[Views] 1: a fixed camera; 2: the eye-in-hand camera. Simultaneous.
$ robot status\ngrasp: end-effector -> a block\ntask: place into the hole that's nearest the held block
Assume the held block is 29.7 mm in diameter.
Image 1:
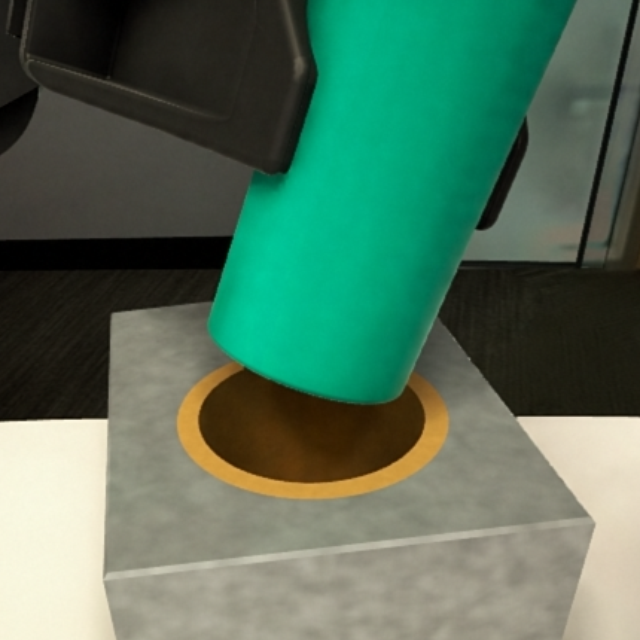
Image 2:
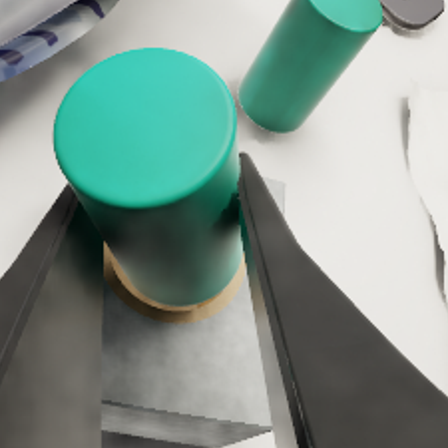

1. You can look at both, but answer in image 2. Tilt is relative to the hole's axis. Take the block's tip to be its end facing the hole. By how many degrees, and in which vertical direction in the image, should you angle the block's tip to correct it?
4.7° down
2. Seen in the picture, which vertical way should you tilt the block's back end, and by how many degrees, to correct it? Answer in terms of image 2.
Up, 4.7°
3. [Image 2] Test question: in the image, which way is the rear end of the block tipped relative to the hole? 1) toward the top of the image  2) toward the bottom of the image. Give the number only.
2
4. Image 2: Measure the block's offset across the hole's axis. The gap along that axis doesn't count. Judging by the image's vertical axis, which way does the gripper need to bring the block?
Up
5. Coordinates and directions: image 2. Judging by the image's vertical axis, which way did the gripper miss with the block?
Down
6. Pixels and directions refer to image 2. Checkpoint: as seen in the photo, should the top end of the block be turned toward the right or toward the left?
right
